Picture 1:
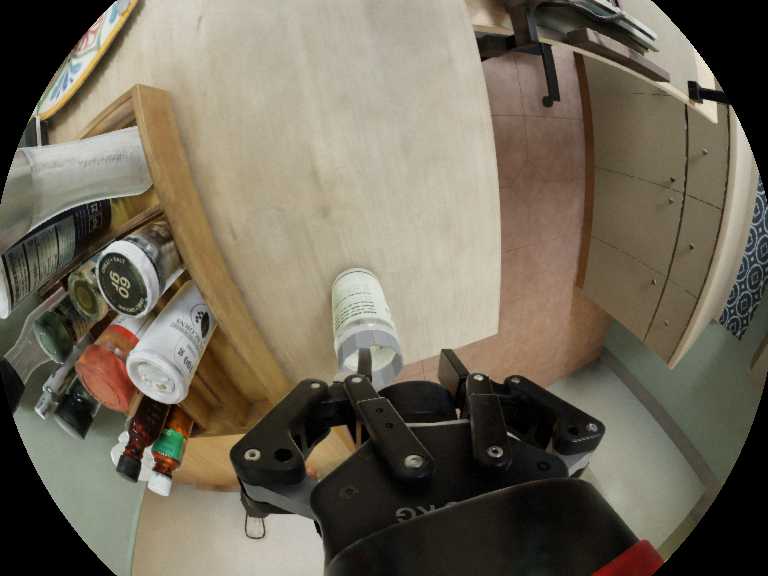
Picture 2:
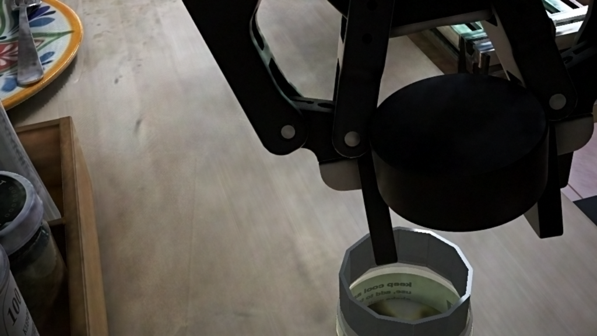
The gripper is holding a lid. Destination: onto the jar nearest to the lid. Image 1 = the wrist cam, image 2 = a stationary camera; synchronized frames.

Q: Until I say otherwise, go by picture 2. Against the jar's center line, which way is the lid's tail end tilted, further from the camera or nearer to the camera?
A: Nearer
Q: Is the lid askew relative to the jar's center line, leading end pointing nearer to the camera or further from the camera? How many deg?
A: 4° further
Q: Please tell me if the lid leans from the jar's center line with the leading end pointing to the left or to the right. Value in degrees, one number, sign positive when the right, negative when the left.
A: 7
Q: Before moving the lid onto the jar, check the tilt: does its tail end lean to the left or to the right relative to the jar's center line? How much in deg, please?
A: 7° left
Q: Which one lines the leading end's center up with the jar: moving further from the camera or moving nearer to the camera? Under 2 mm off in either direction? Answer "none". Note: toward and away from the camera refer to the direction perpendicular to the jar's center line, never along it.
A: Nearer
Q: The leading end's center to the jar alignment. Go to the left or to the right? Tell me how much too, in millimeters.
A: 14 mm left
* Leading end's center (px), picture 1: (409, 407)
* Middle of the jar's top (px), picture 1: (372, 368)
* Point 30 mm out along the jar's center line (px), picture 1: (381, 405)
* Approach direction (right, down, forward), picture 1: [-0.19, -0.48, 0.86]
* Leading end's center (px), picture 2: (459, 173)
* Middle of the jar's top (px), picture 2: (406, 271)
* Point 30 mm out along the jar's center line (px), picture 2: (410, 200)
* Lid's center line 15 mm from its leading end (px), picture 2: (457, 134)
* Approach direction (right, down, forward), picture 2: [0.06, 0.79, 0.61]
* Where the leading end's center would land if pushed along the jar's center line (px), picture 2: (450, 261)
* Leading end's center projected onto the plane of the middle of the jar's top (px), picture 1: (395, 363)
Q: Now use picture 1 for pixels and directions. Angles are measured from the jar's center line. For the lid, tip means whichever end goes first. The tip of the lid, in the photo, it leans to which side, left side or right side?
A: right
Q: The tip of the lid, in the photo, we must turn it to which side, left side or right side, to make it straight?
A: left
